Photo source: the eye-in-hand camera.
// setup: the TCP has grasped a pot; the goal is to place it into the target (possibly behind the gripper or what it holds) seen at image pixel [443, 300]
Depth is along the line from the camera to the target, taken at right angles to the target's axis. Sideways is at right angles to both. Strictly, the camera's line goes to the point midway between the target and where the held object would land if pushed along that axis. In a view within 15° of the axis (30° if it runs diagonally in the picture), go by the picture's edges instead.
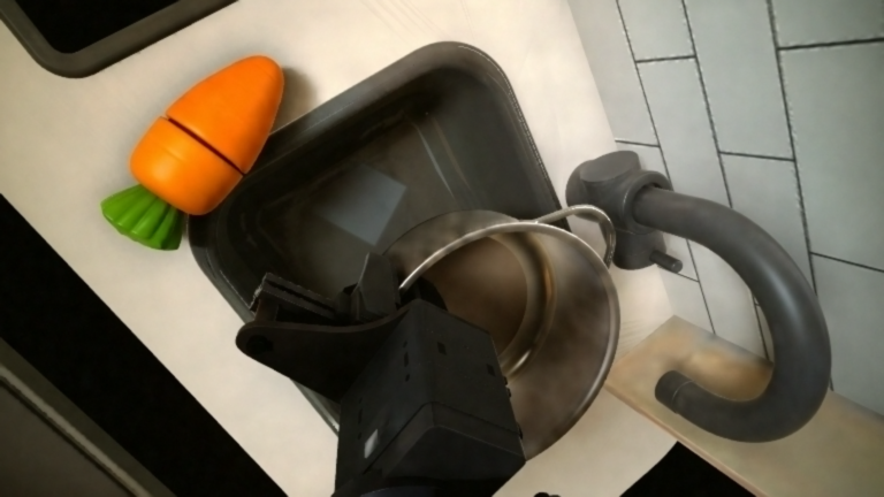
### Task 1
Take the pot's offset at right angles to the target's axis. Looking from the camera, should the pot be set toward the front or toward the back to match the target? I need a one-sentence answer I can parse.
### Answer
It should be set toward the back.

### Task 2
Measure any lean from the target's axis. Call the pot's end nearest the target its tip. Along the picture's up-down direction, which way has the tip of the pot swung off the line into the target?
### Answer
Upward

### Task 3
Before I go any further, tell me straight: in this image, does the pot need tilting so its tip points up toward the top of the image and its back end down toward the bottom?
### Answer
No
